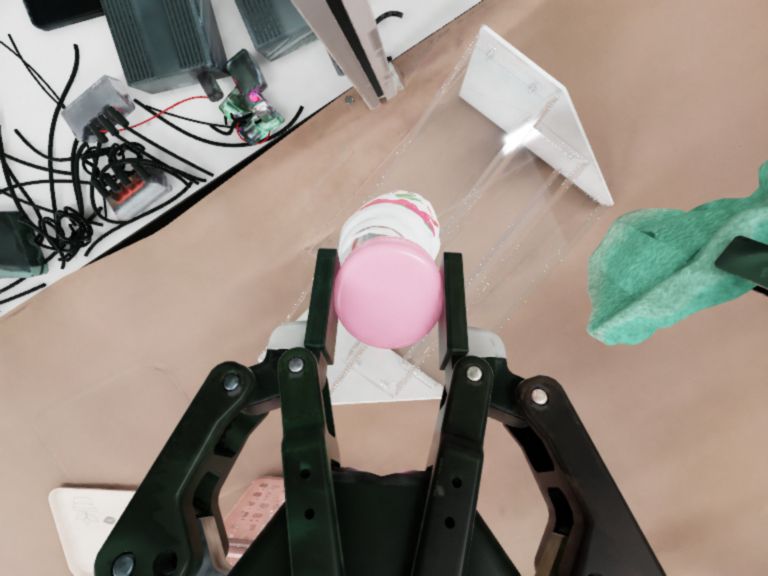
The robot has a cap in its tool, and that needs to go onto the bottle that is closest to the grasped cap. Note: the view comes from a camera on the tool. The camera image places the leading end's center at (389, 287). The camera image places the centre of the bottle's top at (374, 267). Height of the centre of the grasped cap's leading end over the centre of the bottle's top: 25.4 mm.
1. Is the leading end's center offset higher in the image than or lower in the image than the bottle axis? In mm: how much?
2.5 mm lower

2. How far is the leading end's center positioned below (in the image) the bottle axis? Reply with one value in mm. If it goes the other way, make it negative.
2.5

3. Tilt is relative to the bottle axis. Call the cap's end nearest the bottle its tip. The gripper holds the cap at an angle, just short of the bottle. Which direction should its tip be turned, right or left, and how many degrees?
Right, 4 degrees

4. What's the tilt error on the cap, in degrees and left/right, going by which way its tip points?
4° left

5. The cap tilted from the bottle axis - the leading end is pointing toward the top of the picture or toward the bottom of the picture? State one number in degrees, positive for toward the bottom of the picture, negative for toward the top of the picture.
-1

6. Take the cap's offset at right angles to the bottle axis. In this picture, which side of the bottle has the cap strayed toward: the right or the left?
It has strayed toward the right.

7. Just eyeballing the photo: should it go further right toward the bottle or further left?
It should go further left.
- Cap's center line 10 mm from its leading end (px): (388, 294)
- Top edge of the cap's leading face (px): (389, 235)
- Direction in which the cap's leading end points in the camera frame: [0.03, -0.26, 0.97]
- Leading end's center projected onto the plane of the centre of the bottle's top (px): (394, 273)
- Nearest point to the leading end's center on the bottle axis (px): (365, 280)
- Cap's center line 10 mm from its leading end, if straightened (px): (386, 293)
